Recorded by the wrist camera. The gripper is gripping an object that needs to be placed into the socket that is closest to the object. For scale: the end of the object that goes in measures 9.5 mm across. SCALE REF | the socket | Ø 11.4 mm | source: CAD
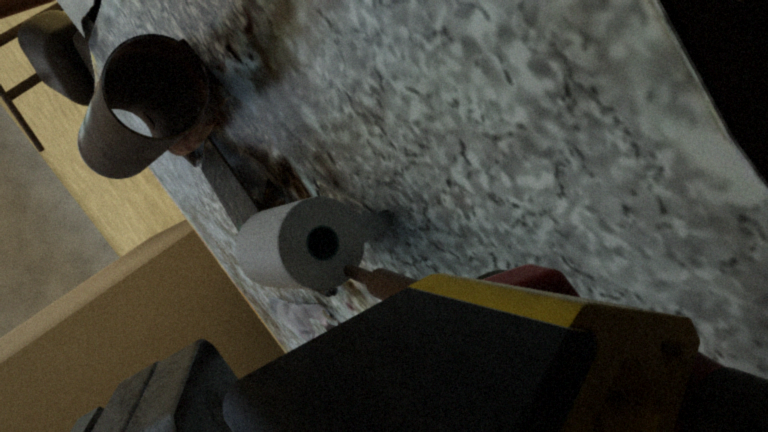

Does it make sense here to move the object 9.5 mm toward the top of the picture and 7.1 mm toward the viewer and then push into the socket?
No. Tilt the object's tail end 9 deg toward the top of the picture and 3 deg away from the viewer, pivoting on its leading end. Then make that move, and push it straight in.

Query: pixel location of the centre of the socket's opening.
(322, 243)

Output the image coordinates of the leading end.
(343, 268)

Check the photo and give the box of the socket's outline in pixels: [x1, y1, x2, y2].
[308, 227, 337, 258]

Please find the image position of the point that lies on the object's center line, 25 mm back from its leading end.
(371, 279)

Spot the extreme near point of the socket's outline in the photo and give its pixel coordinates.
(307, 243)

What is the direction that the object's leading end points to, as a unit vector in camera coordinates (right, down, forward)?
[-0.43, -0.07, 0.90]

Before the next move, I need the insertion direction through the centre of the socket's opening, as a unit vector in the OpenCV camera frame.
[-0.48, 0.08, 0.87]

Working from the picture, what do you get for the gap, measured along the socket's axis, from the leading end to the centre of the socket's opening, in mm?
0.7

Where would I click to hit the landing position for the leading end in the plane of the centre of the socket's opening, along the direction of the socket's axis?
(342, 268)

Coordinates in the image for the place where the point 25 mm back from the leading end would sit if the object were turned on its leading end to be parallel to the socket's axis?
(374, 267)
